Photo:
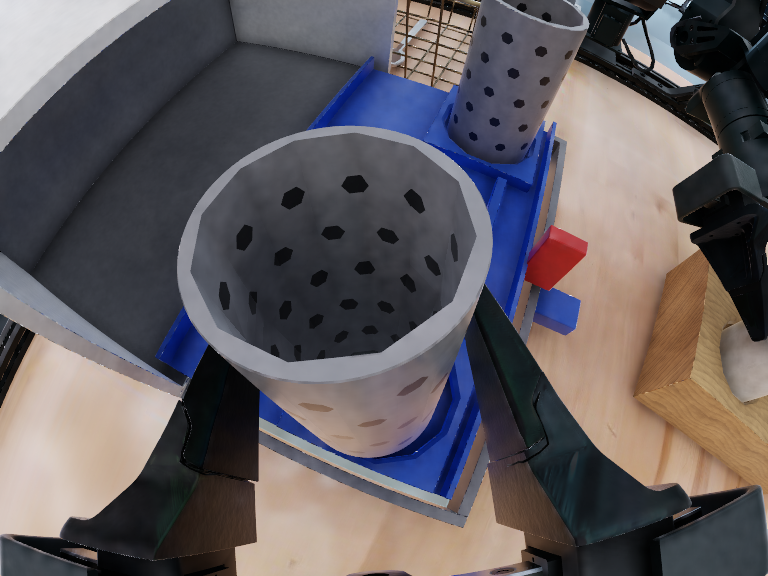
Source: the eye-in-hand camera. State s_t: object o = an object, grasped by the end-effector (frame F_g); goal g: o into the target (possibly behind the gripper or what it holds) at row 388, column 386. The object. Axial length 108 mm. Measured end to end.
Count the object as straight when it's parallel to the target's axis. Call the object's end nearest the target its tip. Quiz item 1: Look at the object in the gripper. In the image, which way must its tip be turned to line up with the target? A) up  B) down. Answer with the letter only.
A

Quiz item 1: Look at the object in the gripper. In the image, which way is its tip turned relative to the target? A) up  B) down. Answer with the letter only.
B

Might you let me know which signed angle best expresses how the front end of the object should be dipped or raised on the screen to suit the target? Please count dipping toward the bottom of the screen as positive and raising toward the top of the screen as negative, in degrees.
-6.4°

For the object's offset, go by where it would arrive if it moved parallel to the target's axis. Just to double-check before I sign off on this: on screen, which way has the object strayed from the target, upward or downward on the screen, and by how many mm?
Downward, 1.9 mm

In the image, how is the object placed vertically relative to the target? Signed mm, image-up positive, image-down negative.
-1.9 mm

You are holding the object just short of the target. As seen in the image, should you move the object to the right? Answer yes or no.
Yes

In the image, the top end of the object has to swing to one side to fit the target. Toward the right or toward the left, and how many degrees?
Toward the right, 6.2°

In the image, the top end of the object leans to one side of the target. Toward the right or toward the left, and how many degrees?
Toward the left, 6.2°
